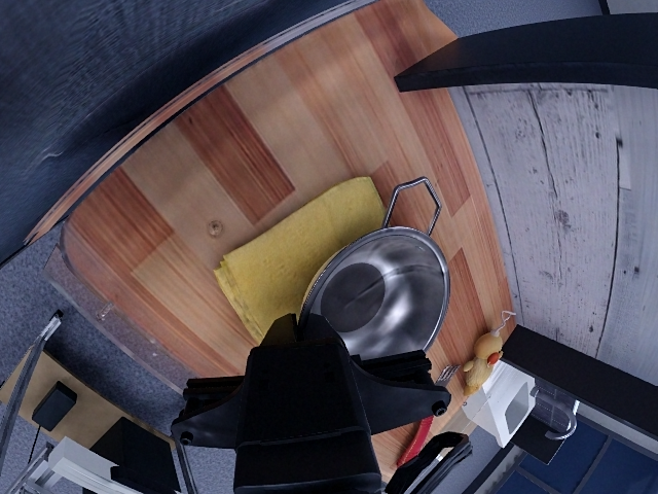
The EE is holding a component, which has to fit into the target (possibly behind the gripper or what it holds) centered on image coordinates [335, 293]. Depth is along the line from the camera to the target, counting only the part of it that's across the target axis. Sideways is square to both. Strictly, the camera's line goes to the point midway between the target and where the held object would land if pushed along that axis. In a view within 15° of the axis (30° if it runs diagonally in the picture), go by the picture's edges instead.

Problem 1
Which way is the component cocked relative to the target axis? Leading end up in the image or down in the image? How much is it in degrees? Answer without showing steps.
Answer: 3° up
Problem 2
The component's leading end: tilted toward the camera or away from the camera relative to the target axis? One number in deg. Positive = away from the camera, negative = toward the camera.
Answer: 1
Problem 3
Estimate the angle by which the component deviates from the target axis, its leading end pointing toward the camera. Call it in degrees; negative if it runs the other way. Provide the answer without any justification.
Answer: -1
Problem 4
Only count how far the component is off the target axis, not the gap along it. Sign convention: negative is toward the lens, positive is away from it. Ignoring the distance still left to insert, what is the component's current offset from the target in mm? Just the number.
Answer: 9.5
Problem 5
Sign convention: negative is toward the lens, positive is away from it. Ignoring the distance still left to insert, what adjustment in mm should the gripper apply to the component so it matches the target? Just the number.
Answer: -9.5
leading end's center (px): (353, 298)
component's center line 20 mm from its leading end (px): (372, 313)
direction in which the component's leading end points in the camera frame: [-0.46, -0.27, 0.84]
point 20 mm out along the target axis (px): (354, 305)
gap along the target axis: 5.5 mm
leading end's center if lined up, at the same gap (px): (340, 296)
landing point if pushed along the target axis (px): (348, 295)
